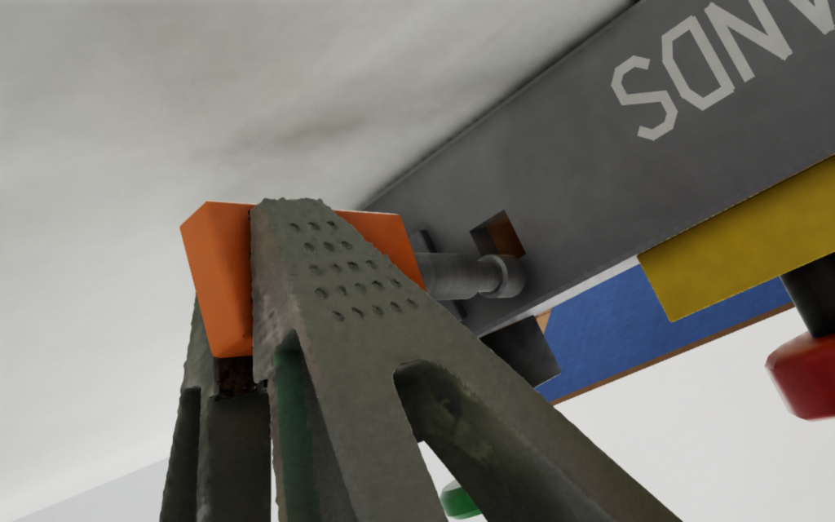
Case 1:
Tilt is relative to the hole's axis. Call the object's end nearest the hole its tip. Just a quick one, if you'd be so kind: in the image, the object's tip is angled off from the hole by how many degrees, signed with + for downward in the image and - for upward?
+10°
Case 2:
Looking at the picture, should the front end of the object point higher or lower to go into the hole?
higher
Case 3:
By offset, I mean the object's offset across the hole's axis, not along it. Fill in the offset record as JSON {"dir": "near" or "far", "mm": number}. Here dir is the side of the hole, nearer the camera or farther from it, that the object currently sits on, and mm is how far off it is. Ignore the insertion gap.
{"dir": "near", "mm": 1.4}
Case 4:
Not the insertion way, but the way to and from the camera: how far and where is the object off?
1.4 mm too close to the camera
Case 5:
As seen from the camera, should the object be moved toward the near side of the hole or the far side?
far
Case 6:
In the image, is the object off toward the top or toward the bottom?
Bottom
